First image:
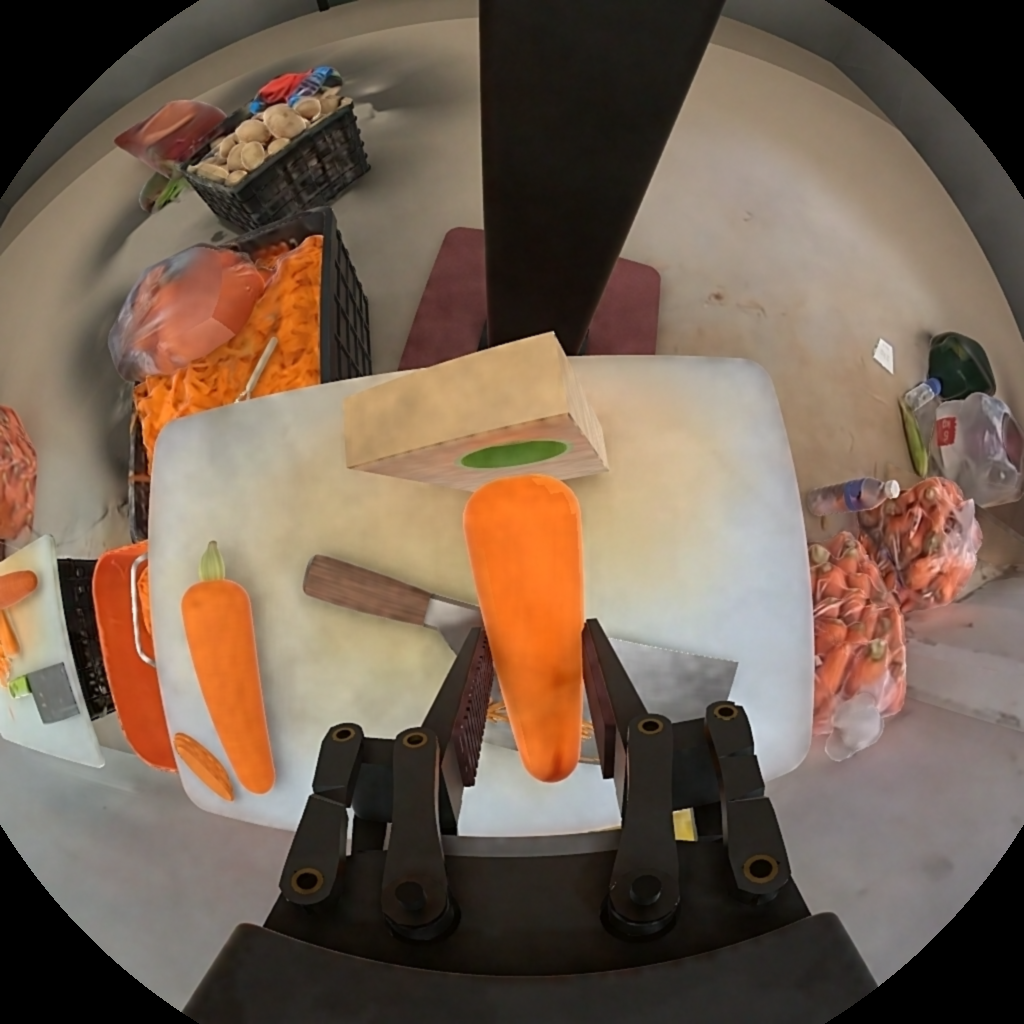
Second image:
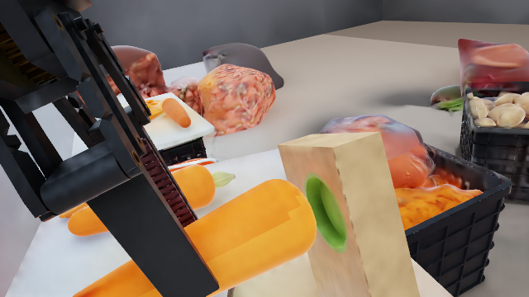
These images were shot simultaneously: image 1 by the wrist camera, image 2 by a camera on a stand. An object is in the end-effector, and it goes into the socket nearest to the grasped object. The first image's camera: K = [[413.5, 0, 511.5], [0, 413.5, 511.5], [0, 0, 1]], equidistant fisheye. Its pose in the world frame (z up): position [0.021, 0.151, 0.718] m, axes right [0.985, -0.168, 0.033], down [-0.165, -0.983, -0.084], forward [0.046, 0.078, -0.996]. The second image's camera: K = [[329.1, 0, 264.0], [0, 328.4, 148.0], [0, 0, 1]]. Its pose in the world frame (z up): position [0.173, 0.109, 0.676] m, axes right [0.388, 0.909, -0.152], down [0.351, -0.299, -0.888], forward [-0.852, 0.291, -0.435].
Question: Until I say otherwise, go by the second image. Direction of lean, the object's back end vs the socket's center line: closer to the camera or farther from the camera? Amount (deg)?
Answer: 6 deg farther
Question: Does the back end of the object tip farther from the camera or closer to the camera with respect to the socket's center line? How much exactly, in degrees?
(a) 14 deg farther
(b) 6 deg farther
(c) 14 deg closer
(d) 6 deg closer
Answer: b
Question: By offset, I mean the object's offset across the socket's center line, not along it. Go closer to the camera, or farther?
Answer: Farther.
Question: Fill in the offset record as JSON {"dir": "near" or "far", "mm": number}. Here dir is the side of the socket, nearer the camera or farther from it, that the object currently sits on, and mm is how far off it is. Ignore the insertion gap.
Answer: {"dir": "near", "mm": 5}
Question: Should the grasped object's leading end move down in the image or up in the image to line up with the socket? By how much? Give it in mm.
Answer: 7 mm down
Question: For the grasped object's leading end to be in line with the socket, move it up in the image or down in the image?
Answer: Down
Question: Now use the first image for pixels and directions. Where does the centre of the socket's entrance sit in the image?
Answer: (514, 455)
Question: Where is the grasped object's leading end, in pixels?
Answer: (516, 476)
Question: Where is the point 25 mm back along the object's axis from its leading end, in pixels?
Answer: (524, 539)
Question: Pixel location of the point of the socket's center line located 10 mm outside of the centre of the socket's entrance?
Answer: (517, 479)
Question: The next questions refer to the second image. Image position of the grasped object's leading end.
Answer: (306, 205)
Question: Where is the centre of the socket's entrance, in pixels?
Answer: (323, 212)
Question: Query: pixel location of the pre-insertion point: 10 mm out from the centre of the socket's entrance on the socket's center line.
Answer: (309, 217)
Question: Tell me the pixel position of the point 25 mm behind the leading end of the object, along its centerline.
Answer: (268, 225)
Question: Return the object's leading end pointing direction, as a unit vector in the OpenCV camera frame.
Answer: [0.89, -0.41, 0.19]
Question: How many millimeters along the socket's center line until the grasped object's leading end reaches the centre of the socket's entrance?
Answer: 10 mm
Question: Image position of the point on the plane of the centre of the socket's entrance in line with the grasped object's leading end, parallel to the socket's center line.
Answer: (322, 199)
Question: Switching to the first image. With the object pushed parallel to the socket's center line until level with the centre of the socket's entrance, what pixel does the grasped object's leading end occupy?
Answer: (513, 451)
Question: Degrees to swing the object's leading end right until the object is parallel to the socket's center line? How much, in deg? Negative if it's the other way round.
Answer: -1
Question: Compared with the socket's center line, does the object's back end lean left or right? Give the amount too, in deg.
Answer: 1 deg left
